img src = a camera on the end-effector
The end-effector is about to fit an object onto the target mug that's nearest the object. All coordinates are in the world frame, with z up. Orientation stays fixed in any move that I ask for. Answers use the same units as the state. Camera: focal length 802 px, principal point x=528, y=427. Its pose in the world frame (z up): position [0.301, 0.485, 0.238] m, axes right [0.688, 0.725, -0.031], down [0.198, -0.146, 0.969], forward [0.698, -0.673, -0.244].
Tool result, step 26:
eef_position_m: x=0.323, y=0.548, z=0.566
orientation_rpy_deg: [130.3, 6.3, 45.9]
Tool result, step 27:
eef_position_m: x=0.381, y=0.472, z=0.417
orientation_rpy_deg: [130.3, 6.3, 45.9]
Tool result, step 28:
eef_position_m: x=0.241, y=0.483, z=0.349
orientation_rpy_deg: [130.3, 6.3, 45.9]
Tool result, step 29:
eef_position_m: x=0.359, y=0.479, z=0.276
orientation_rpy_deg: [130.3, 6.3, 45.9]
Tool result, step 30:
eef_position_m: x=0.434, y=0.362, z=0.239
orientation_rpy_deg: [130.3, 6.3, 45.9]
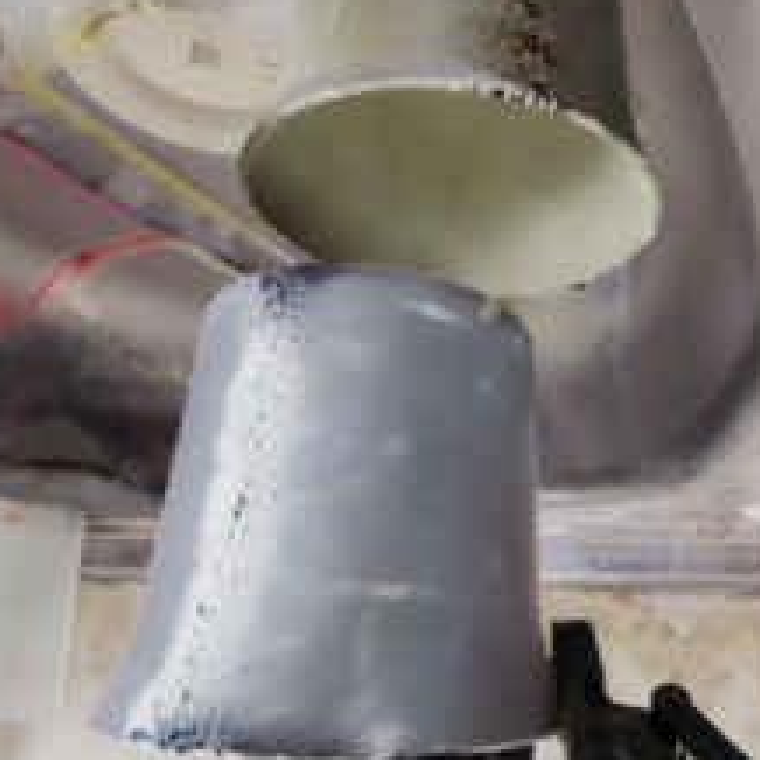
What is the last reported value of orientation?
[130.3, 6.3, 45.9]
